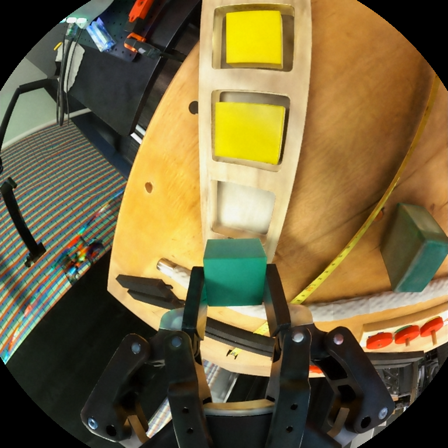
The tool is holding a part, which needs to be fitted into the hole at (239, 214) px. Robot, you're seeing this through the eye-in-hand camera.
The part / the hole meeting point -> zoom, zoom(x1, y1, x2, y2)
zoom(140, 110, 320, 290)
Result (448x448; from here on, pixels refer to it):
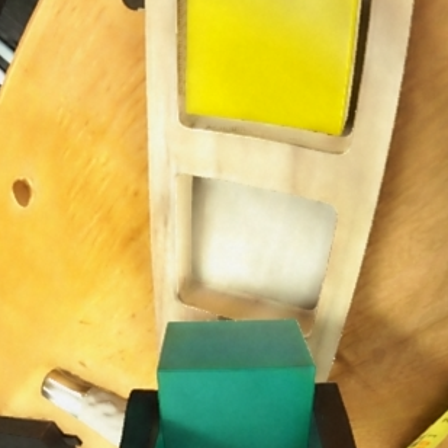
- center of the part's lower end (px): (232, 378)
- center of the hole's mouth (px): (248, 260)
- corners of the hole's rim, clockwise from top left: (176, 171), (340, 205), (309, 340), (177, 302)
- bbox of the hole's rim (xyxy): [176, 171, 340, 340]
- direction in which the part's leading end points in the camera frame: [0.01, -0.34, 0.94]
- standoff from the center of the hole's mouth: 13.8 mm
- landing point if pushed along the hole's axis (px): (249, 344)
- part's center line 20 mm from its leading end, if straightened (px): (204, 438)
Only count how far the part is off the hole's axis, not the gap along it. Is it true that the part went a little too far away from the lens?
Yes
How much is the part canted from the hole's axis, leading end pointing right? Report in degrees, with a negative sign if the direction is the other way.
-14
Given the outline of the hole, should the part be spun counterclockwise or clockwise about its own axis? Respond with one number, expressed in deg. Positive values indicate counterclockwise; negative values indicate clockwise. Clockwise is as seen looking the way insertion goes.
-7
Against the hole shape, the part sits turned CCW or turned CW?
CCW
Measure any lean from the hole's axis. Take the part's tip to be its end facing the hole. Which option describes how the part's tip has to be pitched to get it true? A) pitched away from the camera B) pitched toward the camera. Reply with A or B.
B
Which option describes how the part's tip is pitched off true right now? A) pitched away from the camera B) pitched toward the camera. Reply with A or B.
A
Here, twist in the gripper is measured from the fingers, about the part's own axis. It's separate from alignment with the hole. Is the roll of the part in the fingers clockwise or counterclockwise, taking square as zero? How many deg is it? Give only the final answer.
clockwise, 1°
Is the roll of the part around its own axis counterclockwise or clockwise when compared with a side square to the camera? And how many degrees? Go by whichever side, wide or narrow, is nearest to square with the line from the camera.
clockwise, 3°
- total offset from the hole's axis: 27.5 mm
